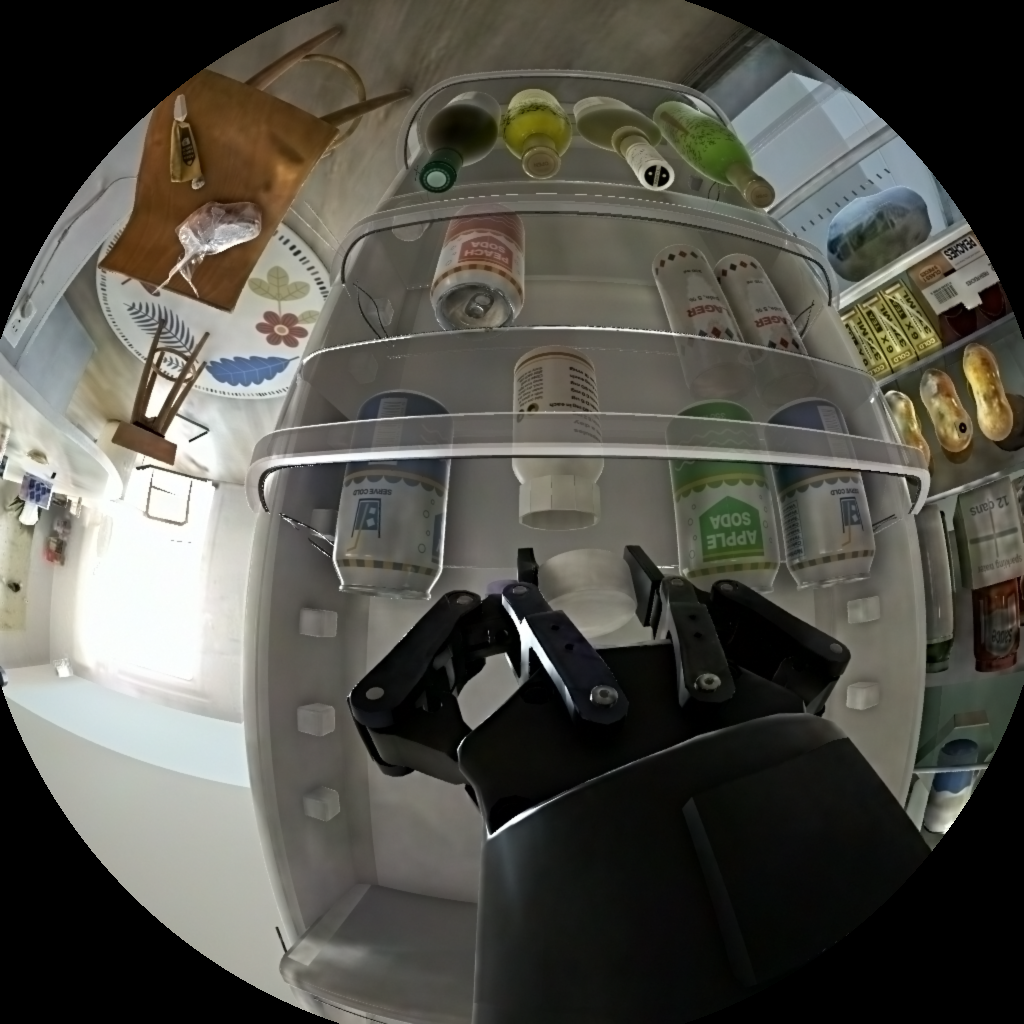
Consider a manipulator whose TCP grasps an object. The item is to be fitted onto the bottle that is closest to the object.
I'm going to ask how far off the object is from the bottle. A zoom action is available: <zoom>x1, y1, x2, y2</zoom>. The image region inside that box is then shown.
<zoom>480, 420, 680, 620</zoom>
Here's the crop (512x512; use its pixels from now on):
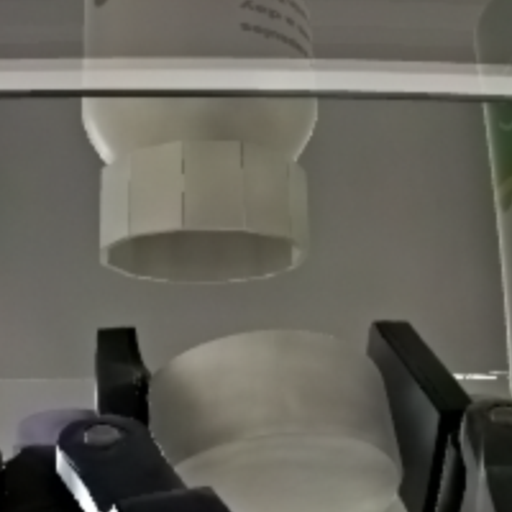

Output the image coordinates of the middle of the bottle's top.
(203, 258)

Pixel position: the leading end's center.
(258, 410)

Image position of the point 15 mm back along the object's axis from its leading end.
(268, 485)

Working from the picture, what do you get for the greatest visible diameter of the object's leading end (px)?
255 px

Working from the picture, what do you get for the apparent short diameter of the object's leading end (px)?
145 px

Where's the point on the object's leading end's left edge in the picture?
(130, 421)

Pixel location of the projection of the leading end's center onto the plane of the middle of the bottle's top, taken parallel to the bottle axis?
(256, 256)

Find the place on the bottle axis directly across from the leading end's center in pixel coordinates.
(203, 411)

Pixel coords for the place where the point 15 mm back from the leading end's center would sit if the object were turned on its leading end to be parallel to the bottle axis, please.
(257, 497)

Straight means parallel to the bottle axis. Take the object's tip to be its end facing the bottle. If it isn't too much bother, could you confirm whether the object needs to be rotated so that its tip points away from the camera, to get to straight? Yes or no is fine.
No

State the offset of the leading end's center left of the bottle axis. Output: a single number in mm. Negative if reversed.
-10

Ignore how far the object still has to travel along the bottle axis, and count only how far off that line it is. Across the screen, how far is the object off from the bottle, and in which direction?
10 mm to the right

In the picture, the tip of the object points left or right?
left

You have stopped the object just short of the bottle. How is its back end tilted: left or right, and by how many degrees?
Right, 6.0°

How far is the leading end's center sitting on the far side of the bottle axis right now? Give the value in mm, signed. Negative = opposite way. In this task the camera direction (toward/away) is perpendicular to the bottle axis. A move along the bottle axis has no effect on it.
-1
